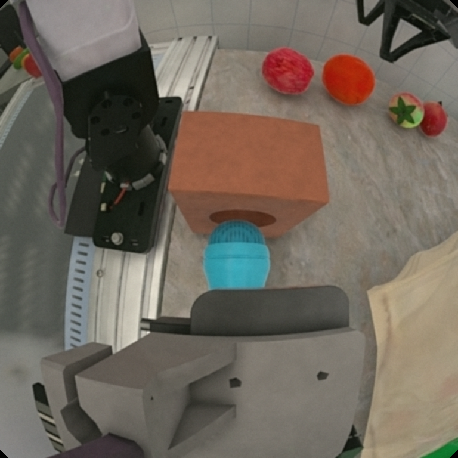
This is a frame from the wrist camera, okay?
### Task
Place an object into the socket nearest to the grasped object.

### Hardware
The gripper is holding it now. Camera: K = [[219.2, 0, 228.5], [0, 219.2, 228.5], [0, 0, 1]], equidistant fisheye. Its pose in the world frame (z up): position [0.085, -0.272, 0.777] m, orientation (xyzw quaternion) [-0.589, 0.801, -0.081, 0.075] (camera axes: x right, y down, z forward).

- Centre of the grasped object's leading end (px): [236, 221]
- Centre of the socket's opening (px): [242, 219]
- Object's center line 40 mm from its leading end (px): [236, 276]
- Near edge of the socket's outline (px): [243, 209]
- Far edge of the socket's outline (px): [241, 227]
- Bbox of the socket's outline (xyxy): [208, 209, 276, 227]
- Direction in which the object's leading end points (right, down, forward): [0.00, -0.98, 0.22]
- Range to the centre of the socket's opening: 15.7 cm
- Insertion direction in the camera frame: [0.06, -0.97, 0.22]
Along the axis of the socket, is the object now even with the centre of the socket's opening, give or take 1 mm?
Yes
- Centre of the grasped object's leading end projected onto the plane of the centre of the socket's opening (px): [236, 221]
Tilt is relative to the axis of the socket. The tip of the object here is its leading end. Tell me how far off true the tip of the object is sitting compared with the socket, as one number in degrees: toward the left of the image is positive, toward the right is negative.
3°
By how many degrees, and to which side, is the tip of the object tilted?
3° to the left
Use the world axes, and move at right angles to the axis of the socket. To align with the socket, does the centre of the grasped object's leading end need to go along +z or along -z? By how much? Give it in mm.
Unclear from this view: probably between 5 mm -z and 7 mm +z. I'd look again from closer, or from another side.
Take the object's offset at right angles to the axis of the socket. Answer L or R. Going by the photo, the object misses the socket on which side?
L
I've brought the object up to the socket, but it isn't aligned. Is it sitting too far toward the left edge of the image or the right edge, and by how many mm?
The left edge, 4 mm
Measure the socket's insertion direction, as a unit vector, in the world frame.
[0.94, -0.35, 0.00]
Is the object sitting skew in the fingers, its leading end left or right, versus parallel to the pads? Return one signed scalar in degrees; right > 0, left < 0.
0
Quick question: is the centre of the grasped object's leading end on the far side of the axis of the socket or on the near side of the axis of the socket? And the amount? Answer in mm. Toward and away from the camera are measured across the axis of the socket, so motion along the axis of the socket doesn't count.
Hard to tell from this view: somewhere between 1 mm to the near side and 11 mm to the far side. I'd look again from closer, or from another side.
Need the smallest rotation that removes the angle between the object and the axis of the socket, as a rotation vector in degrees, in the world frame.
[0, 0, -3]
